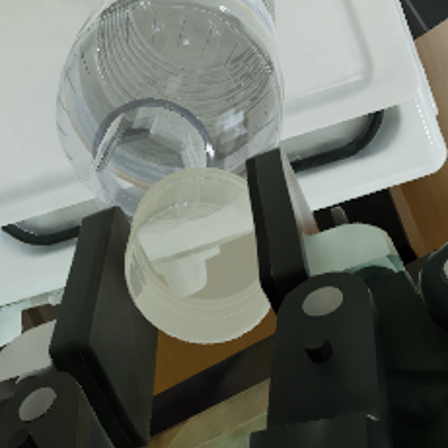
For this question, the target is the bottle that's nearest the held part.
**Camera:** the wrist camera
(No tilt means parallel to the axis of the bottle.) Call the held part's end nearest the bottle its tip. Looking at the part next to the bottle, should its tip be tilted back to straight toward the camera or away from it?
Its tip should be tilted back toward the camera.
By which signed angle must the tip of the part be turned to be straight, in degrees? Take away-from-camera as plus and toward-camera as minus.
-4°
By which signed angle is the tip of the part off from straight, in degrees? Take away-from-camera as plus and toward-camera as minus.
+4°
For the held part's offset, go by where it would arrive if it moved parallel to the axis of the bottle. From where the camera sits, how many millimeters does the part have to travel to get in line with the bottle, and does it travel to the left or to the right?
14 mm, to the left
